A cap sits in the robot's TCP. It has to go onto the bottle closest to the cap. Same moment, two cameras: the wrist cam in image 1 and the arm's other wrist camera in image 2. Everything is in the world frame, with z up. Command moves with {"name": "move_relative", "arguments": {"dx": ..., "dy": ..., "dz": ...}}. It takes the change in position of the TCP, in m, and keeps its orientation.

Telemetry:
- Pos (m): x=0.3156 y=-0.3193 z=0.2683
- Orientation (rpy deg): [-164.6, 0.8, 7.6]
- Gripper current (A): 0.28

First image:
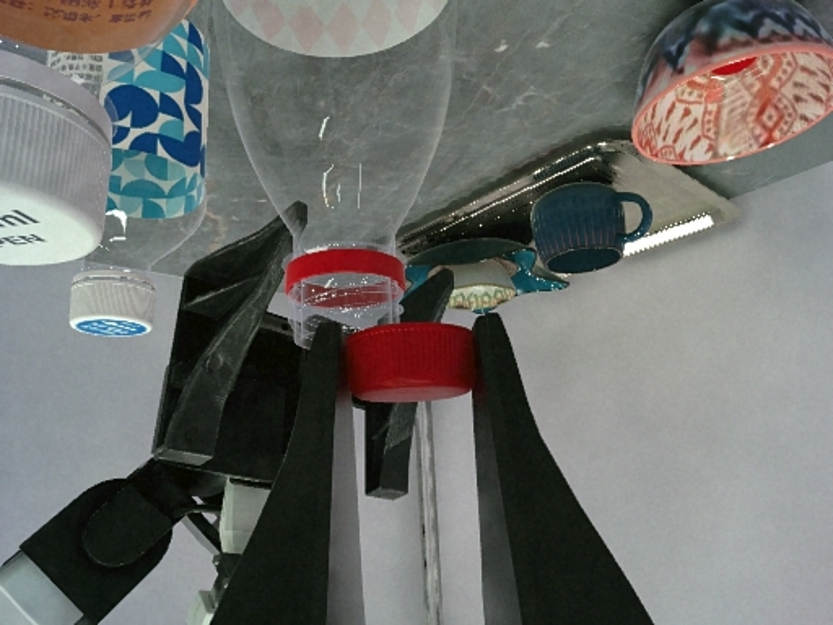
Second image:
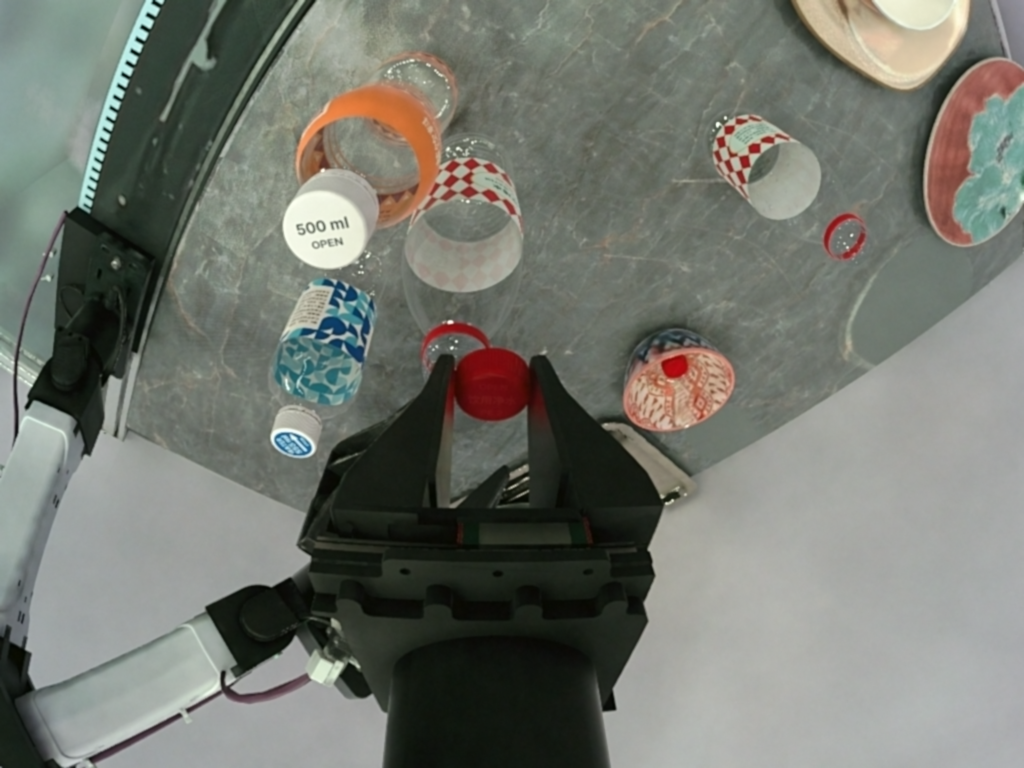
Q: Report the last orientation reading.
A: [-164.6, 0.8, 7.6]
